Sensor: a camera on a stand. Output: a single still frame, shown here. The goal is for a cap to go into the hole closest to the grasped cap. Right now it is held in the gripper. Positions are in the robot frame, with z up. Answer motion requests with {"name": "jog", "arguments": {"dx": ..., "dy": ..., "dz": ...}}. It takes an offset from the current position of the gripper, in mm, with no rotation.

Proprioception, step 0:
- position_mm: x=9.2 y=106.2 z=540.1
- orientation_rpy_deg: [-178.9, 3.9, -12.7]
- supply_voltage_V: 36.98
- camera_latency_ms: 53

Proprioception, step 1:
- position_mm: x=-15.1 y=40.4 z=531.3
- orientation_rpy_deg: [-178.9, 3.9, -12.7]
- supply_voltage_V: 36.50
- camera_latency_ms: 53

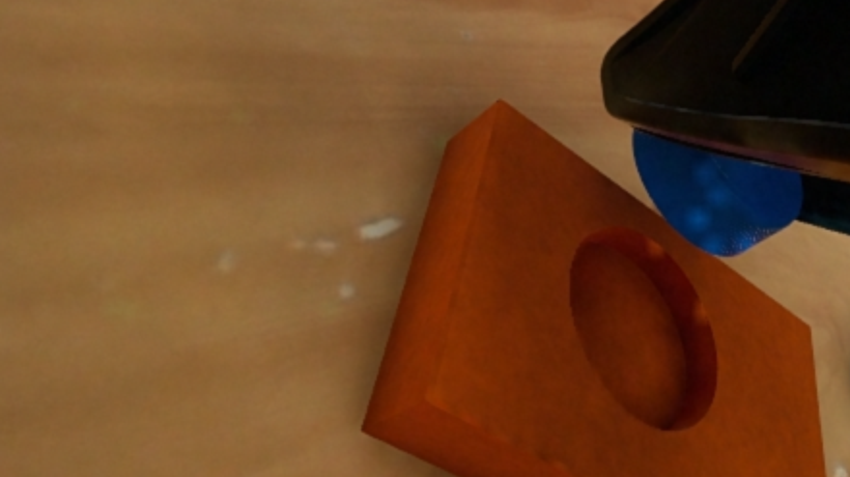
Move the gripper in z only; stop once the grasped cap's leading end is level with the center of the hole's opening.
{"name": "jog", "arguments": {"dx": 0.0, "dy": 0.0, "dz": -12.5}}
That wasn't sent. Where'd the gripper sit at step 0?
x=9.2 y=106.2 z=540.1
